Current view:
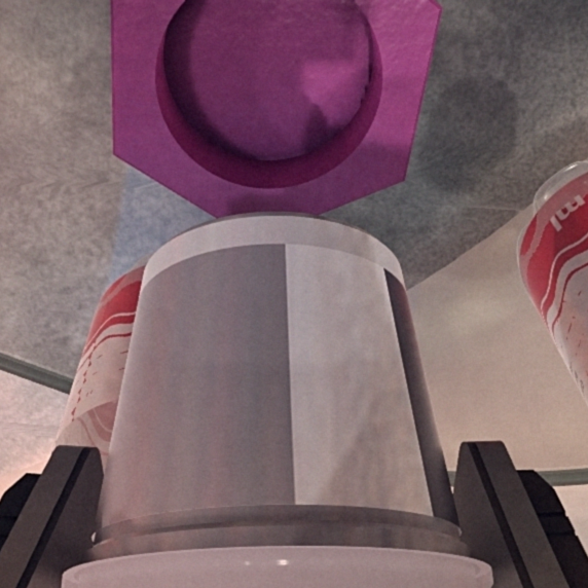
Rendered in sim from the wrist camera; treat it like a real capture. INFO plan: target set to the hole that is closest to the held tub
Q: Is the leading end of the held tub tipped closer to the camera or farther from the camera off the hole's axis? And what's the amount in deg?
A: 29° closer

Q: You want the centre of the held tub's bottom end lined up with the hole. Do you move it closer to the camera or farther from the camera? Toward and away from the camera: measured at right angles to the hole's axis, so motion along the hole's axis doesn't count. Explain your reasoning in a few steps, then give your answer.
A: Leading end at [272, 277], hole at [269, 85]
Gap along the axis ≈ 71.1 mm
Pushed straight in, it lands at [269, 142]
Its miss has a component of 56.4 px farther from the camera
Scale that way ≈ 3.49 px/mm
Offset = 56.4 / 3.49 = 16.2 mm
Final answer: closer

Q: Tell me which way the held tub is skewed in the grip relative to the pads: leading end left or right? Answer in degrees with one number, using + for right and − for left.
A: -1
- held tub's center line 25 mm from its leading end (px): [274, 394]
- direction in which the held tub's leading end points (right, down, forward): [-0.01, -0.89, 0.45]
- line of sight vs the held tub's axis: 62°
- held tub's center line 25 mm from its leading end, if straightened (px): [274, 354]
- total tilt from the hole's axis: 29°
